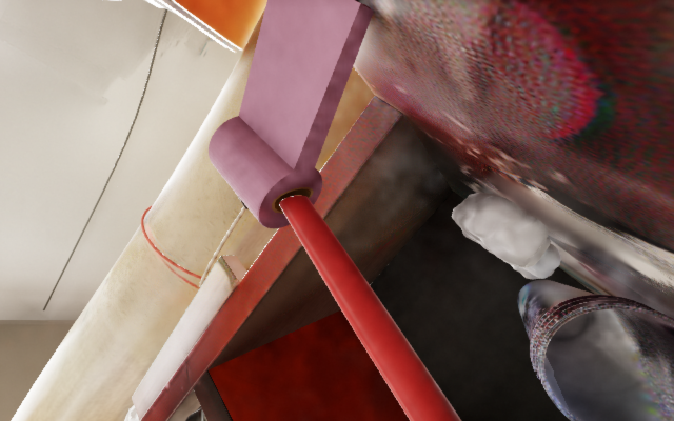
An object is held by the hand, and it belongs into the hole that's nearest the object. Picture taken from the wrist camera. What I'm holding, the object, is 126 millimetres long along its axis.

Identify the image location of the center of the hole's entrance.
(292, 200)

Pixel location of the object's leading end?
(292, 199)

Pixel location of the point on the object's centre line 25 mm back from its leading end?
(323, 247)

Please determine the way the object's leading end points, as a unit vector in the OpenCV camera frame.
[-0.55, -0.75, 0.38]

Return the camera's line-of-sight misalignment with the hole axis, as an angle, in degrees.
57 degrees

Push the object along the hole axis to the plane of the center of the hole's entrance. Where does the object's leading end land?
(289, 197)

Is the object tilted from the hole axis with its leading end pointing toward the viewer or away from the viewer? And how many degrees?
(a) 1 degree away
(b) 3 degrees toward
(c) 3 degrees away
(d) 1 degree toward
b

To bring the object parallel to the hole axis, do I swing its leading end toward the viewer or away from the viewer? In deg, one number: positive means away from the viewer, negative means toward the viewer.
3

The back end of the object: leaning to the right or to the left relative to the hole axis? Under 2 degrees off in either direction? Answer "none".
left

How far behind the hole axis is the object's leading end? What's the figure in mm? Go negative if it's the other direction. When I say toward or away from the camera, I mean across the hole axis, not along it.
-4

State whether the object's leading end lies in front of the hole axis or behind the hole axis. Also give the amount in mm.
in front, 4 mm

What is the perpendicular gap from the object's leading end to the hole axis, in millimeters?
4 mm
